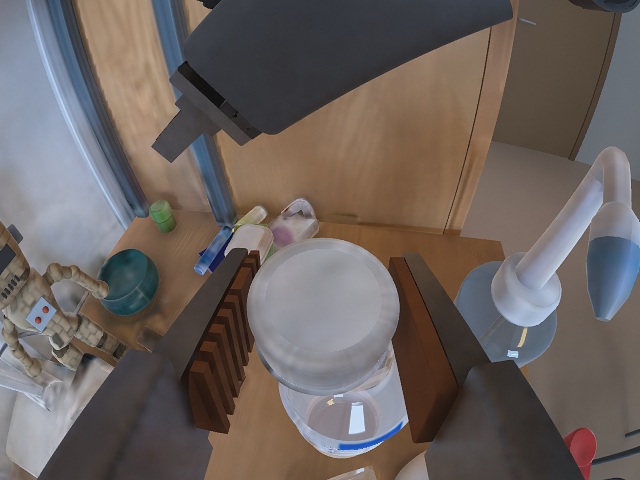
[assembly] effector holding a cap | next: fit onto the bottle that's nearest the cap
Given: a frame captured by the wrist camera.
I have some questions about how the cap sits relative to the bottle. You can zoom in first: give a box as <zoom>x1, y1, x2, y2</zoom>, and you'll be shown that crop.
<zoom>130, 190, 420, 480</zoom>
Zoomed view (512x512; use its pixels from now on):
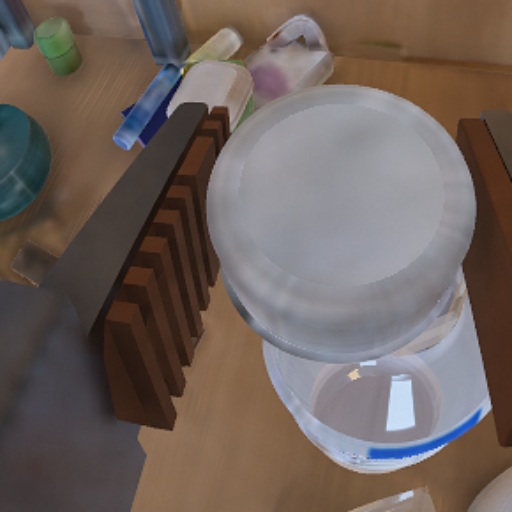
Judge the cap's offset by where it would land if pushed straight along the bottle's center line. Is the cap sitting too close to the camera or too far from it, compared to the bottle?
Too close
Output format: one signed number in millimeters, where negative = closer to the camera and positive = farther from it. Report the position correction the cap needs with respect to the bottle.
6
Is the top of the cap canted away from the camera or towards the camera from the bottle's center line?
towards
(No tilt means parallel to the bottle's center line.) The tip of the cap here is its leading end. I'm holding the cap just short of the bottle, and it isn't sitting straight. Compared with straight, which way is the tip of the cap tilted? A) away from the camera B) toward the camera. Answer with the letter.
A
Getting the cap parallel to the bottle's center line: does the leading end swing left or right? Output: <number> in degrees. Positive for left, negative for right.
-3
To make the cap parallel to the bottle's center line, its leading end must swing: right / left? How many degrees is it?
right, 3°
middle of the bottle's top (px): (402, 270)
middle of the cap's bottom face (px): (339, 247)
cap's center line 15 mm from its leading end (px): (341, 196)
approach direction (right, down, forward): [0.04, 0.67, 0.74]
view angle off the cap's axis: 21°
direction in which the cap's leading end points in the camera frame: [-0.01, 0.61, 0.79]
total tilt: 5°
